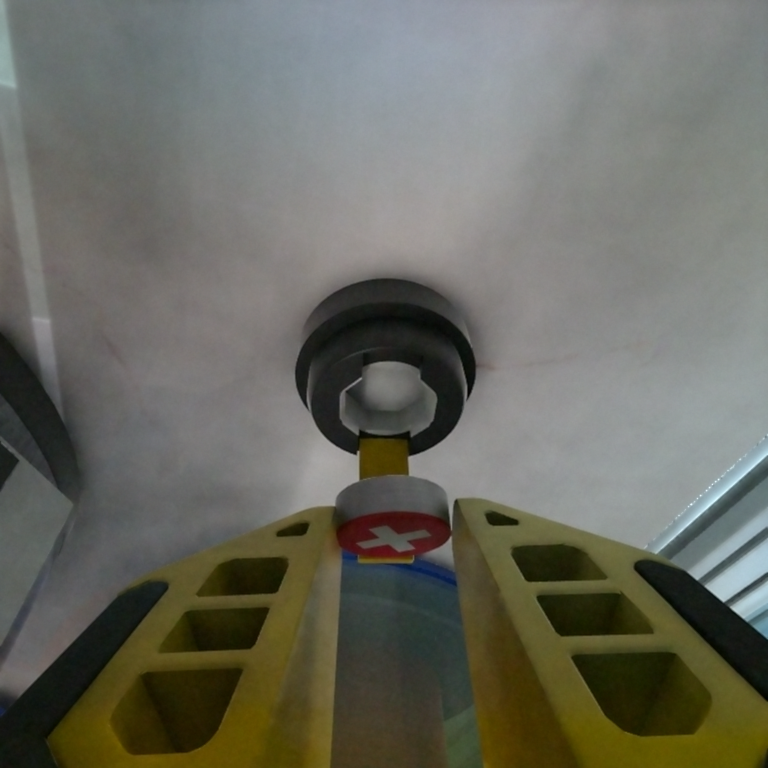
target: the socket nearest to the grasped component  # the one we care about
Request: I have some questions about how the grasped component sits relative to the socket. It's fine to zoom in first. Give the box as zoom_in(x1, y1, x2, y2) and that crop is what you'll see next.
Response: zoom_in(120, 120, 540, 540)
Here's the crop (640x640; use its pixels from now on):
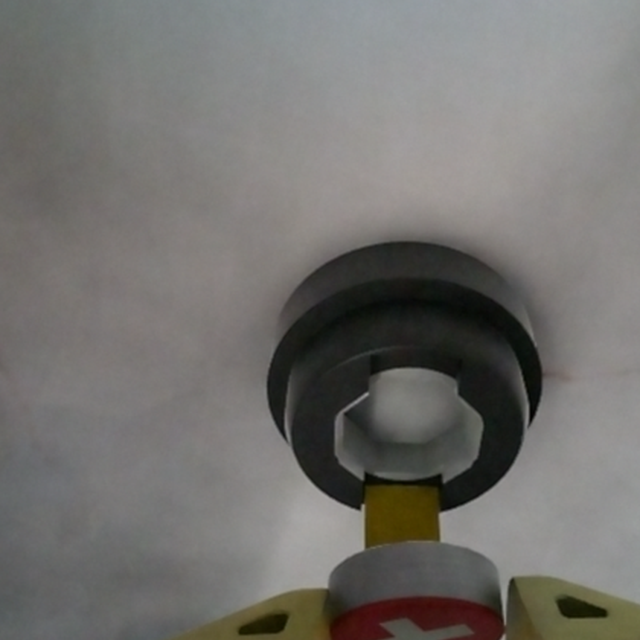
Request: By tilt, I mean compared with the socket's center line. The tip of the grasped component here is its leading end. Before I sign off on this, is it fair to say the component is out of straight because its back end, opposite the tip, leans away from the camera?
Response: Yes
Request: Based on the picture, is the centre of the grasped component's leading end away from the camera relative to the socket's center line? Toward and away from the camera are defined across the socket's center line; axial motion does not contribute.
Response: No
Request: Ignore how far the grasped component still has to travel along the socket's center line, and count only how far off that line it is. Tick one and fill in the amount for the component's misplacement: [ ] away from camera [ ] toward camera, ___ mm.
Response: Toward camera, 10 mm
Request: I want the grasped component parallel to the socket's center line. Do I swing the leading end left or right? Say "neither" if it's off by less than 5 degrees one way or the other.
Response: neither
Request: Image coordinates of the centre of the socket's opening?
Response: [408, 432]
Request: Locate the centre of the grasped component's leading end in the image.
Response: [413, 578]
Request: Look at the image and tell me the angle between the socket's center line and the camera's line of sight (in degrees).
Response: 42 degrees
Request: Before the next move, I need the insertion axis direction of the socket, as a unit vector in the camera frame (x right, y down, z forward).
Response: [-0.04, -0.64, 0.76]
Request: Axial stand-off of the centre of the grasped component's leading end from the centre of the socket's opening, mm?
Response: 39 mm
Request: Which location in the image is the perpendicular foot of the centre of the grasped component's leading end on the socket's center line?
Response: [421, 621]
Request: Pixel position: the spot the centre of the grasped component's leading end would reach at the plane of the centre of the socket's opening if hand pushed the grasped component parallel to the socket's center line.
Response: [402, 389]
